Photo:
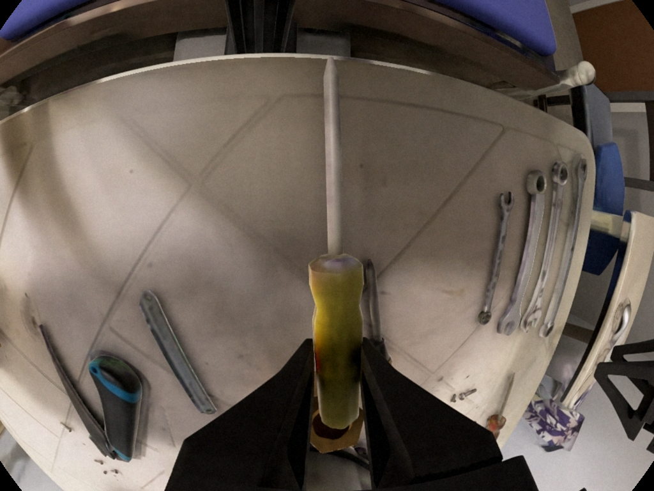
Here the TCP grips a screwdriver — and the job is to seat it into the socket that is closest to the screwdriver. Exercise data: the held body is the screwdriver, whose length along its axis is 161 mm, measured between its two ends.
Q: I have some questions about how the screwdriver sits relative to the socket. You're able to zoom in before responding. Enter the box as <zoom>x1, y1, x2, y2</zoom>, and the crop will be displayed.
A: <zoom>190, 251, 430, 491</zoom>
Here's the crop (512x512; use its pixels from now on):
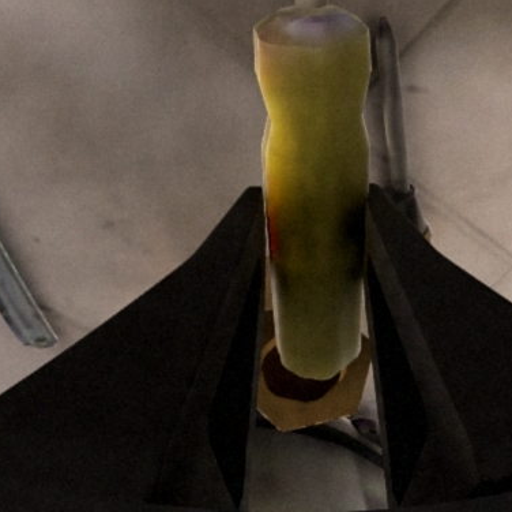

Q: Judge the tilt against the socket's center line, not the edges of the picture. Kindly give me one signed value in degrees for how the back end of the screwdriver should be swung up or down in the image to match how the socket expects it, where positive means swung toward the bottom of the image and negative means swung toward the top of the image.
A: +31°

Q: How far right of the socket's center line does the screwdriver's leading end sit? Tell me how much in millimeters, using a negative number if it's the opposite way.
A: 3.7

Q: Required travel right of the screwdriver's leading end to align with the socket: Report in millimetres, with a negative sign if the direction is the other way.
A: -3.7

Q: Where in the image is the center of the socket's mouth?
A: (303, 363)

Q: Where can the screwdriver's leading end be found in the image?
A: (318, 361)

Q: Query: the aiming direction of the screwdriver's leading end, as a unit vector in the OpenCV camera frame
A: [0.03, 0.97, 0.26]

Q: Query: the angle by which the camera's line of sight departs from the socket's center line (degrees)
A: 7

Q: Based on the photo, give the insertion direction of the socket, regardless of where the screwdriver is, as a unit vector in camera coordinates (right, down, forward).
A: [-0.02, 0.70, 0.72]

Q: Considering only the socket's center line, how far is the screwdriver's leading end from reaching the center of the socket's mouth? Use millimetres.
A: Unclear when looking along the axis: roughly 0 to 9 mm. A side view would help.

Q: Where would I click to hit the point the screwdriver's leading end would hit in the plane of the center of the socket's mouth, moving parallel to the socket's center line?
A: (318, 362)

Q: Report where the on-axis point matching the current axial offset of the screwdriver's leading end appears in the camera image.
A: (303, 361)
